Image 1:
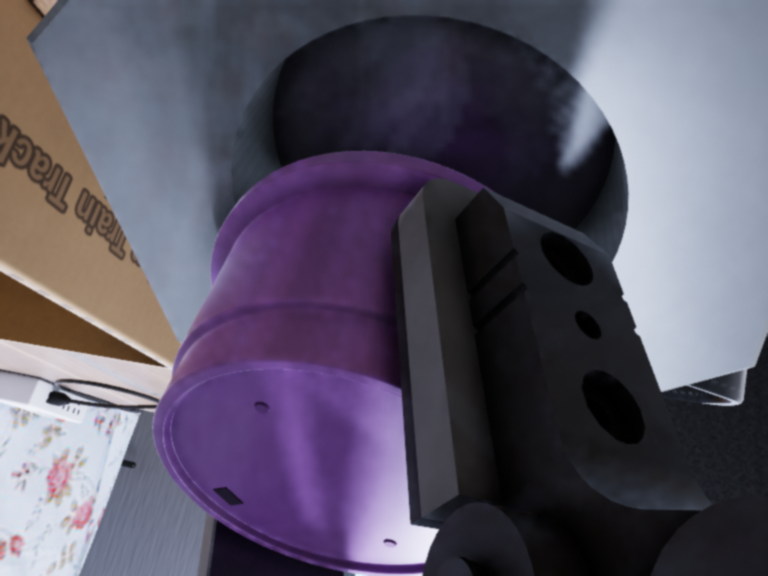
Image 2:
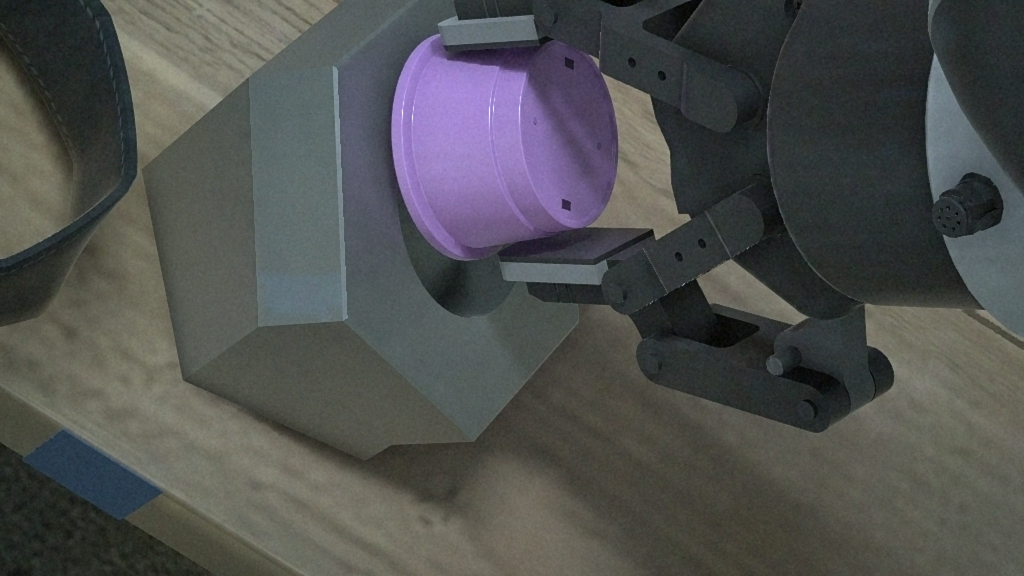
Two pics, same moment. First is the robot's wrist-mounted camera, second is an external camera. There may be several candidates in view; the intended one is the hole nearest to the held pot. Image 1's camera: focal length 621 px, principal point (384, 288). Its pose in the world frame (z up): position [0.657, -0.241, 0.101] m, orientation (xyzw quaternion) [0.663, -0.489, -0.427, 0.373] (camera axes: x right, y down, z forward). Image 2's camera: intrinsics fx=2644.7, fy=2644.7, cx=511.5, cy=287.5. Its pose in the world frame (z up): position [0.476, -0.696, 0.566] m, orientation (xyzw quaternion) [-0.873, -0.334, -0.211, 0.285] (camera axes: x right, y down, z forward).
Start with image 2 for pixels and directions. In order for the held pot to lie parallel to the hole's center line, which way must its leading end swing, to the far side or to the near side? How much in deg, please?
1° to the far side
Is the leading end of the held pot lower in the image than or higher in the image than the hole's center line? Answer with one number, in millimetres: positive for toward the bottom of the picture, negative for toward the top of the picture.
-14.2
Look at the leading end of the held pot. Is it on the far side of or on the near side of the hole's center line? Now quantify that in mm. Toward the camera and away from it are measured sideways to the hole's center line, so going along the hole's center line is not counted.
7.9 mm to the near side
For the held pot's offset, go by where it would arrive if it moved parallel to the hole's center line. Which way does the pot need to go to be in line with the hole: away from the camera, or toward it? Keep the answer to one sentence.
It needs to go away from the camera.
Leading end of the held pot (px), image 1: (384, 306)
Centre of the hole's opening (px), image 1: (419, 217)
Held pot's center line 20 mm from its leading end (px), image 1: (356, 400)
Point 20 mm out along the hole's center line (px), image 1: (397, 306)
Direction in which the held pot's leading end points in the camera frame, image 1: [0.20, -0.65, 0.73]
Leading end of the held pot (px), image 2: (456, 147)
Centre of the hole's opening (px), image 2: (465, 201)
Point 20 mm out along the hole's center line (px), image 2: (530, 195)
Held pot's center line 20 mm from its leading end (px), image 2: (522, 139)
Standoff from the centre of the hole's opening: 4.4 mm
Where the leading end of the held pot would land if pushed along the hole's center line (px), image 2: (442, 148)
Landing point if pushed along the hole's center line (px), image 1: (389, 289)
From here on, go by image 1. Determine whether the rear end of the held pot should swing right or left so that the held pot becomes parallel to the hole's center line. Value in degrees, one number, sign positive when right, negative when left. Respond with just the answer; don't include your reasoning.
1
